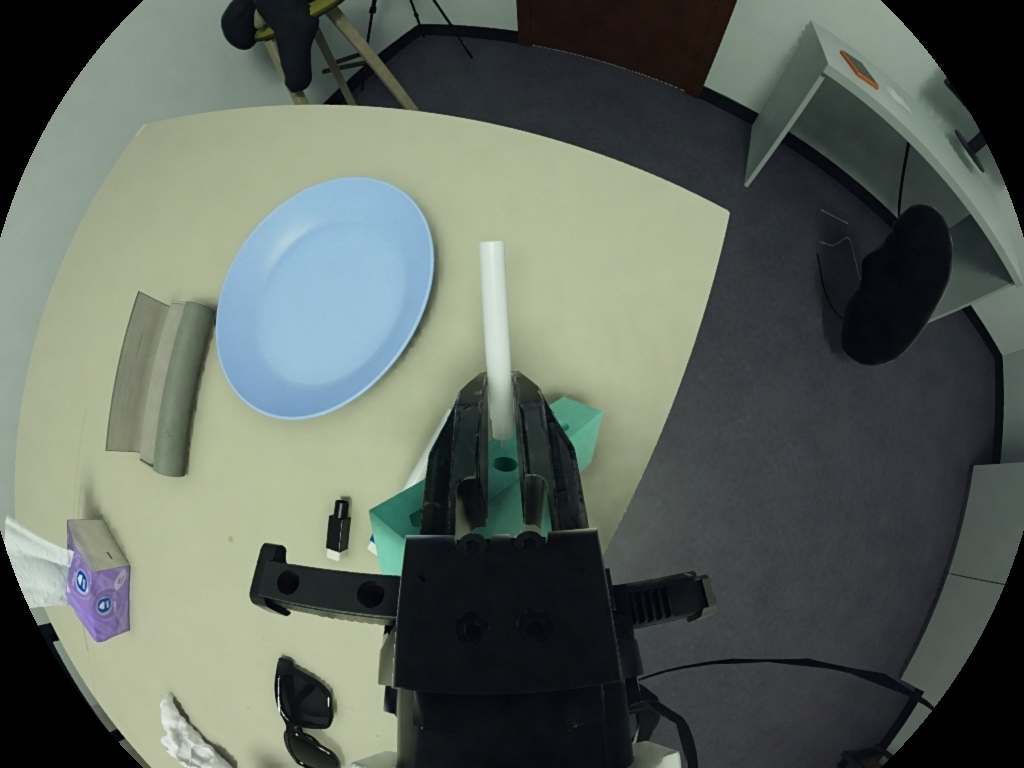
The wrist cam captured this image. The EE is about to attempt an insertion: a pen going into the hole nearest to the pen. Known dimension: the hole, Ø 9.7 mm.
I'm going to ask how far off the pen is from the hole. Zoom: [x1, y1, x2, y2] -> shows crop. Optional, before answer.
[440, 390, 560, 510]
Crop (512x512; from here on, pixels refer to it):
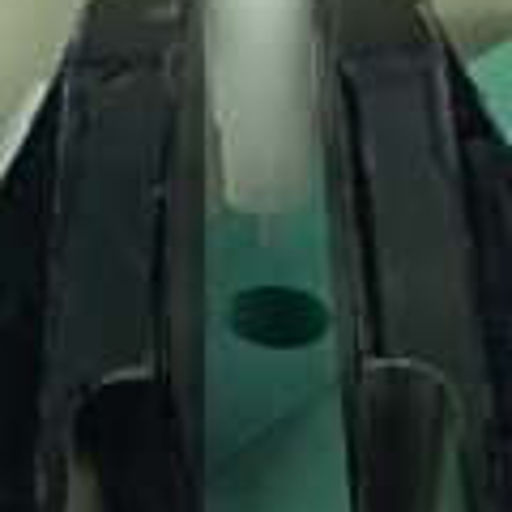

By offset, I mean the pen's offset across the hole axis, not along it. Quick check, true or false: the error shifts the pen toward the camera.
False

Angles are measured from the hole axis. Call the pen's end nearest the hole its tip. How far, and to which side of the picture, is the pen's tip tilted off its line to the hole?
8° to the right

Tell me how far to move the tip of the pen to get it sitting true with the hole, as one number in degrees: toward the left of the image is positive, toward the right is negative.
8°

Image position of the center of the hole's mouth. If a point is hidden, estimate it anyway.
(277,316)

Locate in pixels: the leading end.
(273,245)

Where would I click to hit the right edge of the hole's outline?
(332,321)

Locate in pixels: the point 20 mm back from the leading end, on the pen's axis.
(260,51)

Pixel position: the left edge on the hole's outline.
(223,310)

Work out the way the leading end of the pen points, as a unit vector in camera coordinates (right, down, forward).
[0.05, 0.93, 0.38]

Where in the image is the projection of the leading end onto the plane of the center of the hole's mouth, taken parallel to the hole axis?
(272,259)
